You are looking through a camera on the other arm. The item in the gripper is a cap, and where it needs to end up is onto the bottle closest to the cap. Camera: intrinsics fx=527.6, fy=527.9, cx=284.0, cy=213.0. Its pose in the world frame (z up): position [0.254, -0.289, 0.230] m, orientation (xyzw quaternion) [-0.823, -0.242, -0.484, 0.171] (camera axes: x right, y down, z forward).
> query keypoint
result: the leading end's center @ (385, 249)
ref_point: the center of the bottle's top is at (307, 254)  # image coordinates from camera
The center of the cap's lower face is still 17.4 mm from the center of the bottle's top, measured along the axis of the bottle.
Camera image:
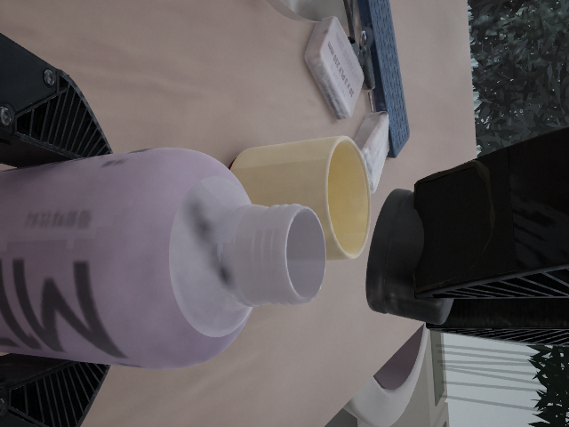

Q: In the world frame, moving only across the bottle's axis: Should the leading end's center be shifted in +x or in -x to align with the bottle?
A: -x
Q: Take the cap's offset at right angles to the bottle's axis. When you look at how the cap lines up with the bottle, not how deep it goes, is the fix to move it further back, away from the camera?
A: No
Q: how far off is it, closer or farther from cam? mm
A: farther, 8 mm
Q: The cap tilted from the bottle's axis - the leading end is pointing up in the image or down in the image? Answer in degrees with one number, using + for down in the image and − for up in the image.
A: -13
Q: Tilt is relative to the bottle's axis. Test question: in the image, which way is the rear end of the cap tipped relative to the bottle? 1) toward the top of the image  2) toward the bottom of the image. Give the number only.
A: 2
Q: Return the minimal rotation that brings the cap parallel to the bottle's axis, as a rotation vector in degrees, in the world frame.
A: [-9, -10, 0]
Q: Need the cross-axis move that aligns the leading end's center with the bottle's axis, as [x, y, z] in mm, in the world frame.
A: [-6.7, -5.1, 0.0]
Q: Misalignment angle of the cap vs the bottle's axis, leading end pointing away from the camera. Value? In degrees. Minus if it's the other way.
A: -4
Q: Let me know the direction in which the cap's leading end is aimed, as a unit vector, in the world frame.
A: [-0.17, 0.15, -0.97]
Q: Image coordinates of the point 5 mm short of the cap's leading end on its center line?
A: (405, 253)
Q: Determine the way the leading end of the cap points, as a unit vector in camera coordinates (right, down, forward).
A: [-0.89, -0.18, 0.42]
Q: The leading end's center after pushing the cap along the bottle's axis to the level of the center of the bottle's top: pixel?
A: (320, 250)
